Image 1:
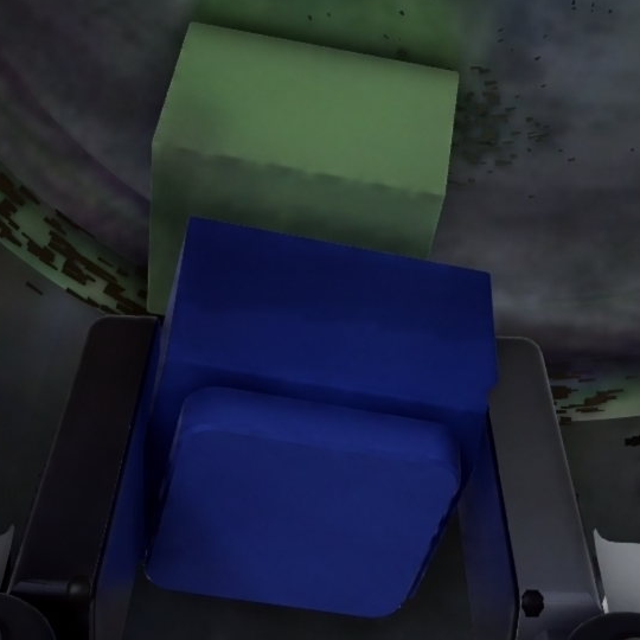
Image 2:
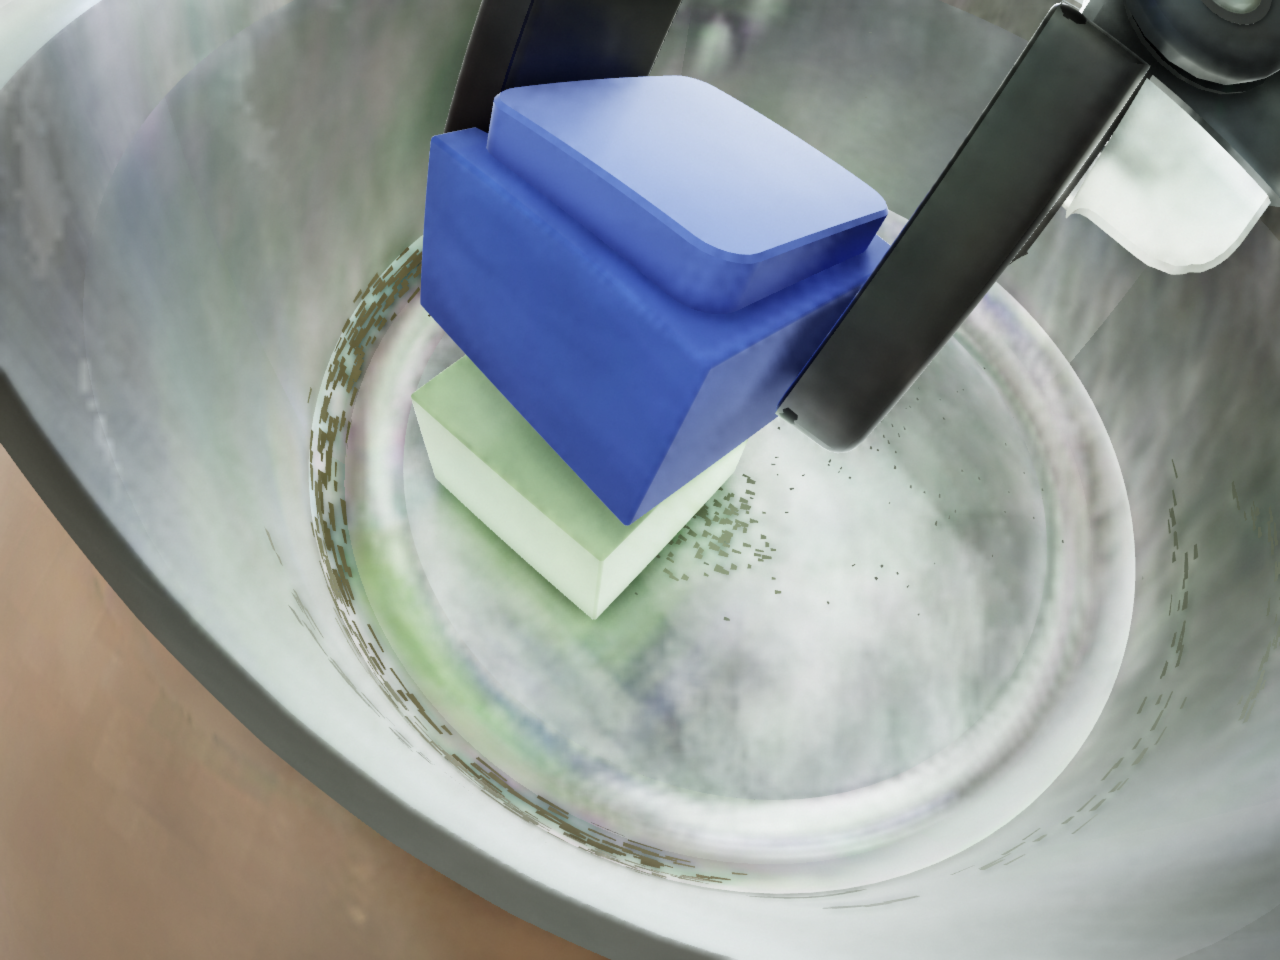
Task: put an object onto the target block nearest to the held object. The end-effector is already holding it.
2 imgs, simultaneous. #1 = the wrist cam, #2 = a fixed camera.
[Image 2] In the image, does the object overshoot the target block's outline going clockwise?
Yes.

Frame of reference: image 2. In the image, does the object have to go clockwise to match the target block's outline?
No.

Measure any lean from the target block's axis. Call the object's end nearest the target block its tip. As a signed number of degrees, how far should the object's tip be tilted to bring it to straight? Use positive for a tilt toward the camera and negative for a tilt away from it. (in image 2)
-3.1°

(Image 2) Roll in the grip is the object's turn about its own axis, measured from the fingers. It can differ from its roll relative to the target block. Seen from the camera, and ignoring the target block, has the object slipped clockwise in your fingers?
Yes

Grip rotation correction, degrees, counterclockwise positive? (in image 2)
+9.6°

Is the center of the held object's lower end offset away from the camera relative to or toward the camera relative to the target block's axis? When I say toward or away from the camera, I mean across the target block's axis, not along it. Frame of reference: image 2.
toward

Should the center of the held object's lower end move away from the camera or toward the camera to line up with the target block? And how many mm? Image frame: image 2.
away, 2.4 mm

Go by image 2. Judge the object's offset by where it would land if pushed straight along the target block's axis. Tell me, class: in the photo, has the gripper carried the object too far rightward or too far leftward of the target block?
It has carried it too far rightward.

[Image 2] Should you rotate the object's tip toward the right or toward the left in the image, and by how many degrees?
Toward the right, 8.5°
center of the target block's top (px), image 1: (285, 259)
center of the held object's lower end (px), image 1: (309, 344)
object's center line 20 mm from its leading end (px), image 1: (299, 499)
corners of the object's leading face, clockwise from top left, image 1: (189, 213), (491, 270), (411, 455), (142, 412)
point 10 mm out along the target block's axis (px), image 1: (271, 330)
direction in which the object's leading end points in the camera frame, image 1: [-0.02, -0.63, 0.78]
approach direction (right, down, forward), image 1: [0.09, -0.71, 0.70]
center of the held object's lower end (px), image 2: (630, 342)
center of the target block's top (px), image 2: (592, 389)
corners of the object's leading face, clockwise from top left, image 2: (418, 304), (634, 229), (820, 385), (625, 529)
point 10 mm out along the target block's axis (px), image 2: (597, 329)
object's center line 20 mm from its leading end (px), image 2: (692, 177)
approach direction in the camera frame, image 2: [-0.12, 0.53, 0.84]
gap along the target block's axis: 11.0 mm
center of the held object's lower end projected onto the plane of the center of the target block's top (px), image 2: (620, 408)
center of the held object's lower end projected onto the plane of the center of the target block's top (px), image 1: (324, 264)
